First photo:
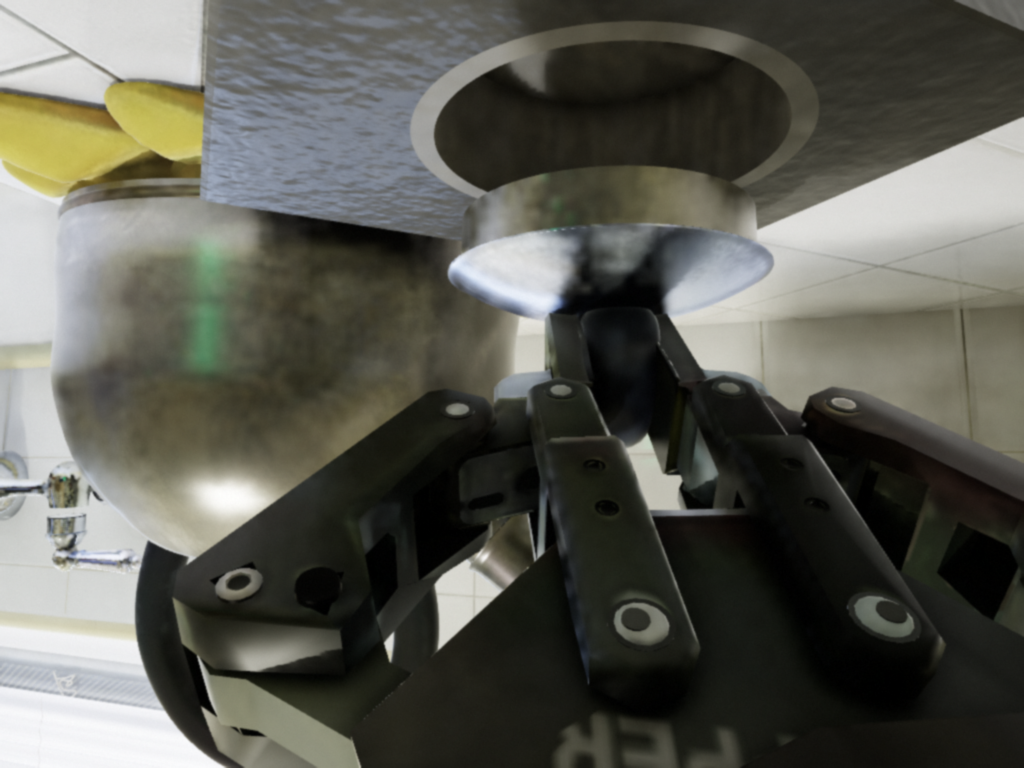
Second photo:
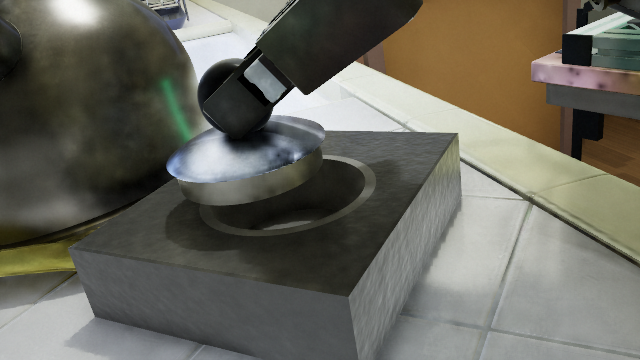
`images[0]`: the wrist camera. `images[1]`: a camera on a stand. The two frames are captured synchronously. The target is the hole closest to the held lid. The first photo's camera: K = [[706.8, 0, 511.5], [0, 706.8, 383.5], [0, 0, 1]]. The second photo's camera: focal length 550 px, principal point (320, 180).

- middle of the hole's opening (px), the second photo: (287, 189)
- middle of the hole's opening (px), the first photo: (606, 145)
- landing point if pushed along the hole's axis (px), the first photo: (604, 173)
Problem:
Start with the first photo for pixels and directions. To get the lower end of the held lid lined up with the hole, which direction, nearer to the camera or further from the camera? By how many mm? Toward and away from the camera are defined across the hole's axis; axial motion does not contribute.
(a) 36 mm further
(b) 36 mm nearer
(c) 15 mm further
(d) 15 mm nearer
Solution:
d
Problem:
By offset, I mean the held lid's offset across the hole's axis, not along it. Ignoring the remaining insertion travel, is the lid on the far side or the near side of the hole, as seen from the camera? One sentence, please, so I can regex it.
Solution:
It is on the far side.
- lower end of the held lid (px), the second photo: (252, 170)
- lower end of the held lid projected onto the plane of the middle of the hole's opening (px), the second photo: (257, 194)
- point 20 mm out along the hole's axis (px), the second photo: (279, 151)
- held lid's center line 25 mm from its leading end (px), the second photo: (240, 121)
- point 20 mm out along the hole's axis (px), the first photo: (607, 233)
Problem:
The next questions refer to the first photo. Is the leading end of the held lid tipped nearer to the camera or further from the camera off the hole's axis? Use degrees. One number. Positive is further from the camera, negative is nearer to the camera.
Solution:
-1
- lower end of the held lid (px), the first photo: (604, 225)
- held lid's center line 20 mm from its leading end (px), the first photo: (605, 307)
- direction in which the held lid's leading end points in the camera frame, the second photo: [0.17, 0.89, 0.41]
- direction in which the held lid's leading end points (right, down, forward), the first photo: [0.00, -0.99, 0.11]
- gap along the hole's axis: 13 mm
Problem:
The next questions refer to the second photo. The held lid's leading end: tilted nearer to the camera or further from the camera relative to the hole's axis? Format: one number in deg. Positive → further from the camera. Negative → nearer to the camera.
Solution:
0
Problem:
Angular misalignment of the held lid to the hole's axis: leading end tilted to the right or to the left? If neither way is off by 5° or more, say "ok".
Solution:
ok
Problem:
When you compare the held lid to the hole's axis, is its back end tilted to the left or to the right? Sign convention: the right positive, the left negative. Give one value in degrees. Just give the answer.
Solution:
-1
